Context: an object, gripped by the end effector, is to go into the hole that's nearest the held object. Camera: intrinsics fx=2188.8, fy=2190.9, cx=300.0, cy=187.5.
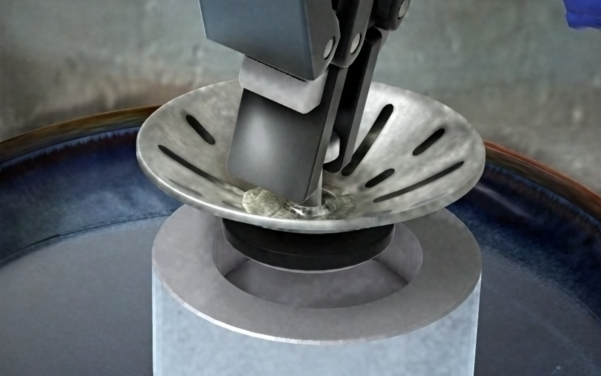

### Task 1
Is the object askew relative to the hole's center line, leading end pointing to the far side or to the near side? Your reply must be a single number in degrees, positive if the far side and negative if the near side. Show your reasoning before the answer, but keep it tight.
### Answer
If it were straight, the object would be seen about 59° from end-on
It's seen about 63° from end-on
Its tail end leans 63 - 59 = 4° to the far side, so its leading end points to the near side
=> -4
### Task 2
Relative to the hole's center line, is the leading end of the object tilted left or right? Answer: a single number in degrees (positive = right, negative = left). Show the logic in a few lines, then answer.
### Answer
Leading end at [307, 240]
10 mm back along its center line: [308, 203]
If it were straight, that would be at [308, 204]
The difference has a component of 0.1 px right
At about 4.15 px/mm, that's 0.1 / 4.15 = 0.0 mm
Its tail end leans asin(0.0 / 10) = 0° that way
=> 0
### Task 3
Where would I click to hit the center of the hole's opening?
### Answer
[317, 251]
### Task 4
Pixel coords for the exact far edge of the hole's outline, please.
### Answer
[318, 198]
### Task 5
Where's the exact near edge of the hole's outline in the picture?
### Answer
[315, 308]
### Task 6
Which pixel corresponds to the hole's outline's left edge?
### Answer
[211, 247]
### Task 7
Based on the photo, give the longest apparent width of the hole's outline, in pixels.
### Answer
212 px
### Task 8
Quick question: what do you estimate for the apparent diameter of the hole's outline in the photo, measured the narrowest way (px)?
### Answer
110 px
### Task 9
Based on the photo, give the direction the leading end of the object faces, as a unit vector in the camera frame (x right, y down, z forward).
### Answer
[-0.03, 0.90, 0.44]
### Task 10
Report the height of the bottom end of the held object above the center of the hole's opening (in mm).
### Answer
2.4 mm
